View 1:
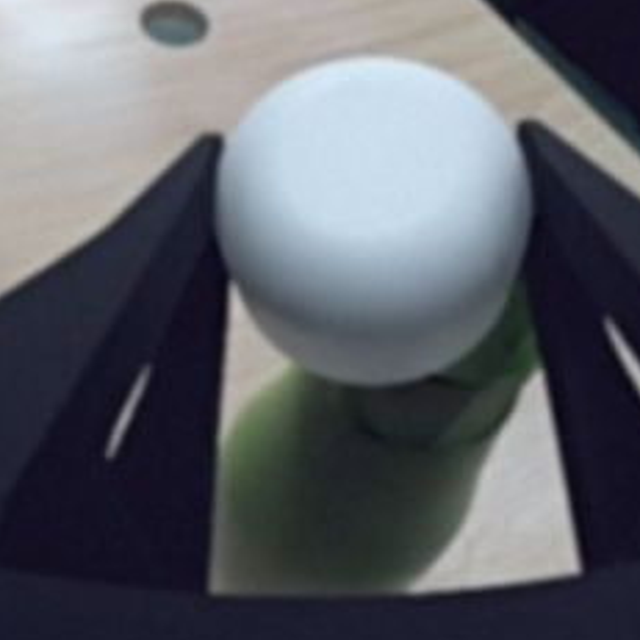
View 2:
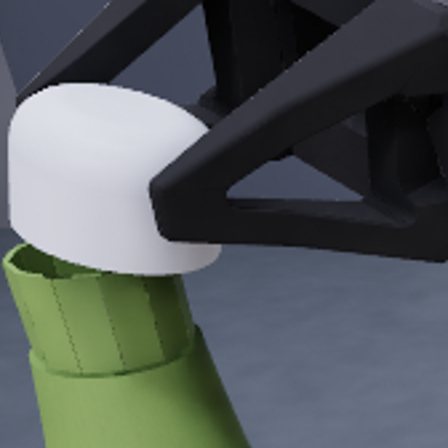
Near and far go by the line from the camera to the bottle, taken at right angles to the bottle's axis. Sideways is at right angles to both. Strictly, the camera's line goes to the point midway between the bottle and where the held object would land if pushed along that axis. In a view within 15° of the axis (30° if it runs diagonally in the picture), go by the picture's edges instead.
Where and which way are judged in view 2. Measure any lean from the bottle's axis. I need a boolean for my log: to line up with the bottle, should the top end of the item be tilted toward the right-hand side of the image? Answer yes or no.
no
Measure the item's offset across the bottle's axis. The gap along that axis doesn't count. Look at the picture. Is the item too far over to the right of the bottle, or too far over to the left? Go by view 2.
right
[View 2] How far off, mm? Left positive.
-7.5 mm
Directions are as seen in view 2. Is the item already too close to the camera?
Yes
